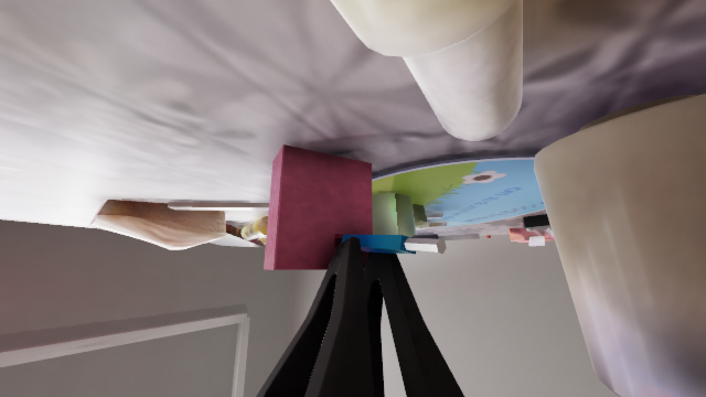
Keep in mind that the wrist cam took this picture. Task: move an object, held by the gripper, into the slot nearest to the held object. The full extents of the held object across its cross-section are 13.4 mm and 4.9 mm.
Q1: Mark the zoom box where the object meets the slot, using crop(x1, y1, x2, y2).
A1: crop(310, 170, 430, 290)
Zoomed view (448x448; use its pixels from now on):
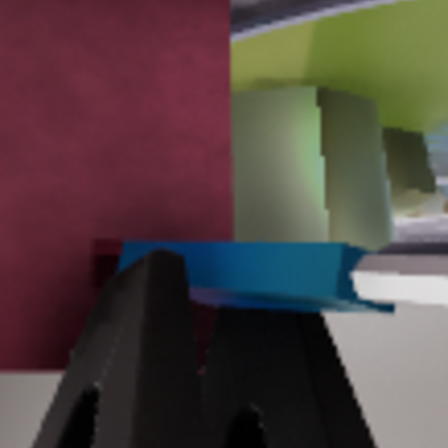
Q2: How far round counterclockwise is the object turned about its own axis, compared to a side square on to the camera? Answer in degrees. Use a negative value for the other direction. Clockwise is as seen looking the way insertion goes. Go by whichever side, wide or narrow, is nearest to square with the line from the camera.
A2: -12
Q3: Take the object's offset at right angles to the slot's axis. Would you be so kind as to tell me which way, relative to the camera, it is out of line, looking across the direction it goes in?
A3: Away from the camera
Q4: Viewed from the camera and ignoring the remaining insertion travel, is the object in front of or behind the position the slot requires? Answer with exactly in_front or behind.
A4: behind
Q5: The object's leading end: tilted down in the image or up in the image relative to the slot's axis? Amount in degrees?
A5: Up, 5 degrees
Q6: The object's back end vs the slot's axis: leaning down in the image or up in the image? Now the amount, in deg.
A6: Down, 5 degrees
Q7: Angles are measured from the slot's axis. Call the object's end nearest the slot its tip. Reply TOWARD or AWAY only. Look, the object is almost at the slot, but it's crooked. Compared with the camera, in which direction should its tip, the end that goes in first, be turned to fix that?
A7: TOWARD
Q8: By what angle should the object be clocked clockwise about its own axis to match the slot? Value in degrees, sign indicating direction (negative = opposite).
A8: -11
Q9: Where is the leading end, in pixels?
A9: [167, 273]
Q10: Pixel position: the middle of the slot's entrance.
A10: [145, 265]
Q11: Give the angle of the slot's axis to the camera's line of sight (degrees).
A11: 28 degrees
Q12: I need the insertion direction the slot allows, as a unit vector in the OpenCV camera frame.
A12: [-0.47, 0.22, 0.86]
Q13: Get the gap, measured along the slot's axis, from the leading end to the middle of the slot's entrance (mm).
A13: 0.8 mm
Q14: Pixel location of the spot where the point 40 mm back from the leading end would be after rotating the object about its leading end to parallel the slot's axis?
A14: [380, 239]
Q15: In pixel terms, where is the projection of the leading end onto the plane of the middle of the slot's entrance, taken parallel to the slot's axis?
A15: [164, 274]
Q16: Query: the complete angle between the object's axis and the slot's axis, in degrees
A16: 5 degrees
